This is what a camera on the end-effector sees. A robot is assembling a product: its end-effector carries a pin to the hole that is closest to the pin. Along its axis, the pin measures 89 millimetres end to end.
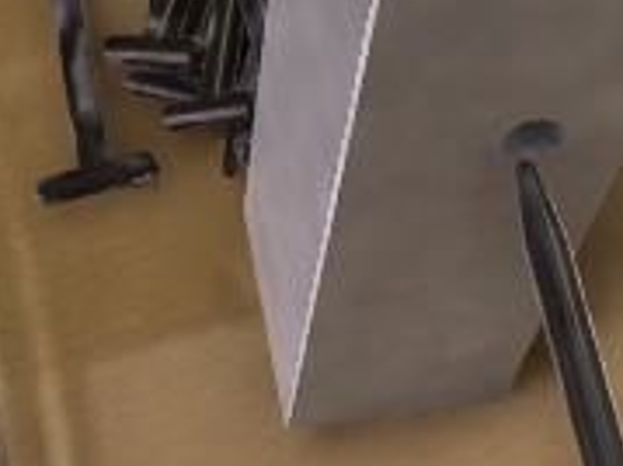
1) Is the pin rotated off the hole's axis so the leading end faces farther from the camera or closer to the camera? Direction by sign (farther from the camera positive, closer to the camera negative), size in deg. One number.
-16

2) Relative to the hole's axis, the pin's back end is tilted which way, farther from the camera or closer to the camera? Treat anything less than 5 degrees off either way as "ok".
Farther
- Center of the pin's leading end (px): (523, 161)
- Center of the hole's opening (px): (534, 139)
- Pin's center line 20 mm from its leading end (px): (572, 338)
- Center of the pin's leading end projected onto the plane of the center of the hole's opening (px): (520, 151)
